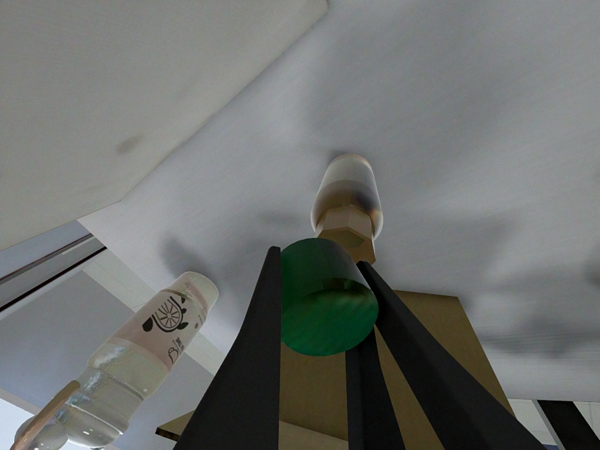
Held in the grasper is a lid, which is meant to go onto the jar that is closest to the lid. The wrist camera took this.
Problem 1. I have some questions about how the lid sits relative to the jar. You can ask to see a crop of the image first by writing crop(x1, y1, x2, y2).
crop(240, 200, 430, 390)
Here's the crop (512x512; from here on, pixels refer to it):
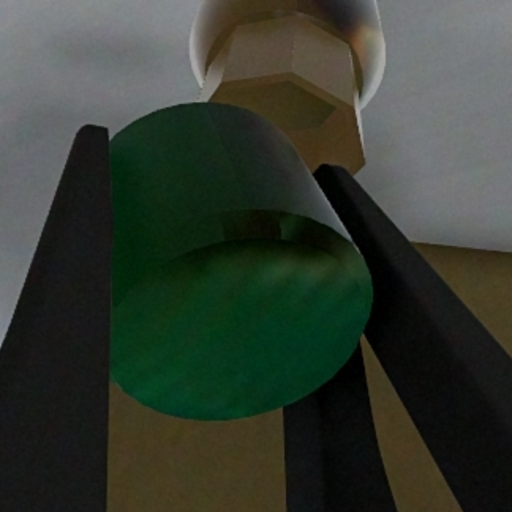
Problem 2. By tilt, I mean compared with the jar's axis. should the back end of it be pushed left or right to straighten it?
left
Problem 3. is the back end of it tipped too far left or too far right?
right
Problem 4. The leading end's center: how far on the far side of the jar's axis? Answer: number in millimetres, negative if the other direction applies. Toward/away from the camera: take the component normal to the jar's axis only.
3.1
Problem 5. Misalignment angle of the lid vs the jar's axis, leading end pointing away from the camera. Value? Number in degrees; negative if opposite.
8
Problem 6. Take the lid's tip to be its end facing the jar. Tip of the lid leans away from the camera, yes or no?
Yes
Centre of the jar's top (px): (274, 146)
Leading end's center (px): (196, 197)
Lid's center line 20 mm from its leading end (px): (228, 314)
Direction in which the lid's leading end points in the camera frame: [-0.12, -0.44, 0.89]
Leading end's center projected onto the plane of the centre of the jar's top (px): (209, 148)
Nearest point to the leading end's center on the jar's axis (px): (268, 197)
